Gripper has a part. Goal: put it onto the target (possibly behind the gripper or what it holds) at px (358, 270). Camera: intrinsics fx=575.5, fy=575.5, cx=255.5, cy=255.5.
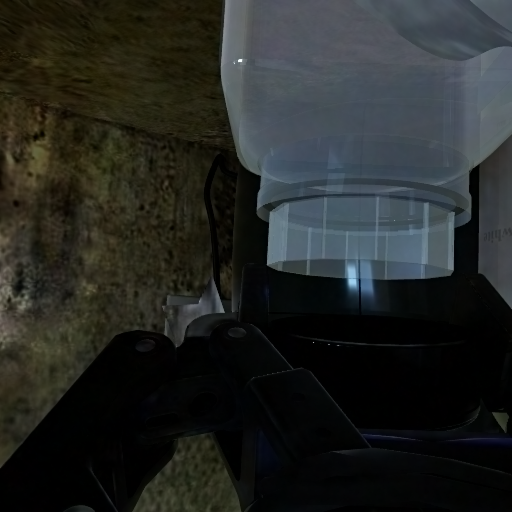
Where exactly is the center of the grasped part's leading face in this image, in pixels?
[369, 327]
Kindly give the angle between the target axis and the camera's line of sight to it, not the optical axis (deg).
84°
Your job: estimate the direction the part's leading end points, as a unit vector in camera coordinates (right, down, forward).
[0.02, -1.00, -0.02]
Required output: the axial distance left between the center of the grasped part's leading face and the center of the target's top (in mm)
15.0 mm
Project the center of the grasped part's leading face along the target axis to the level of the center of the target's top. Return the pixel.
[371, 270]
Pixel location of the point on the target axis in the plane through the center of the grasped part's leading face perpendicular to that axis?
[356, 326]
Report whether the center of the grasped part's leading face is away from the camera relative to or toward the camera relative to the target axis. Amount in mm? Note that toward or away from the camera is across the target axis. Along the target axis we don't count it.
Hard to tell from this view: probably between 9.0 mm toward and 2.0 mm away. I'd look again from closer, or from another side.
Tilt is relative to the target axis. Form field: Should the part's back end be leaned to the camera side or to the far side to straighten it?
The back end should be leaned 9° to the camera side.
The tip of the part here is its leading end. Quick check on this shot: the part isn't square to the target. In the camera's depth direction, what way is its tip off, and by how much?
Toward the camera, 9°
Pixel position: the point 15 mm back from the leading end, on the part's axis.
[368, 384]
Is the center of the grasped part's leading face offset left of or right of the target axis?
right
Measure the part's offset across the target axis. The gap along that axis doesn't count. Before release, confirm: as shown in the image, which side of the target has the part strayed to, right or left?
Right
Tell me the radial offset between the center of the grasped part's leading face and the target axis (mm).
3.5 mm
